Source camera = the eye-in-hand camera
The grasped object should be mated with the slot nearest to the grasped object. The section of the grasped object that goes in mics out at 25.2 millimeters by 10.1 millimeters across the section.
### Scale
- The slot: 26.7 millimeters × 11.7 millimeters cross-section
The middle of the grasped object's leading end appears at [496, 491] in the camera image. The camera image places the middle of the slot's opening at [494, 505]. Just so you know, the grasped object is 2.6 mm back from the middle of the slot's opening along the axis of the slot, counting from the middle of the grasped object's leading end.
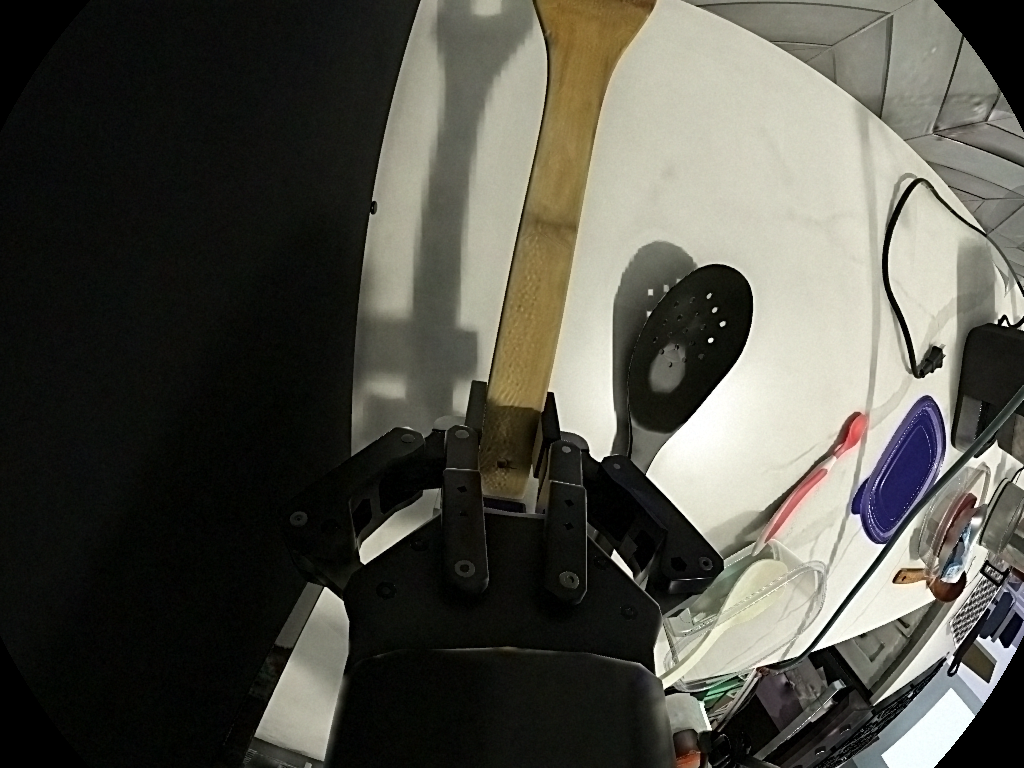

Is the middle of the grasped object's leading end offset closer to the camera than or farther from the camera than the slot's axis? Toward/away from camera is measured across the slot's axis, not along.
farther

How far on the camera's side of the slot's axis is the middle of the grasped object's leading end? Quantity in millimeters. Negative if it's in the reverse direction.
-8.7

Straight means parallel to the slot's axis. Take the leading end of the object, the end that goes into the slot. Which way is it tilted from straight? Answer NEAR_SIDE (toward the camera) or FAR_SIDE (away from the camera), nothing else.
FAR_SIDE

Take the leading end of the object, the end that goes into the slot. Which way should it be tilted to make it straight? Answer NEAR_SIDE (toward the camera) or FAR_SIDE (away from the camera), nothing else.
NEAR_SIDE

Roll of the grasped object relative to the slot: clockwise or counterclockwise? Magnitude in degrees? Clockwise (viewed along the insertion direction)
1° counterclockwise

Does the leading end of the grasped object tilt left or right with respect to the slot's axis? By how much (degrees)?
0°

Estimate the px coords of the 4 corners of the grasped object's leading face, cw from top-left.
[471, 482], [521, 489], [523, 501], [470, 494]

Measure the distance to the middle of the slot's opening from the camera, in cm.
18.1 cm

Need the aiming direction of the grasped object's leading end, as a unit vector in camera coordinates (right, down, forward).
[-0.18, 0.93, 0.31]

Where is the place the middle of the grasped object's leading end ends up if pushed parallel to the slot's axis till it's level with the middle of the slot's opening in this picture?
[495, 496]

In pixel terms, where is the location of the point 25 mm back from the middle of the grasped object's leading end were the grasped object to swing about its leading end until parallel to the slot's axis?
[506, 444]

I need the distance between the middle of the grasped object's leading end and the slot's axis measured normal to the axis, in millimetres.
8.7
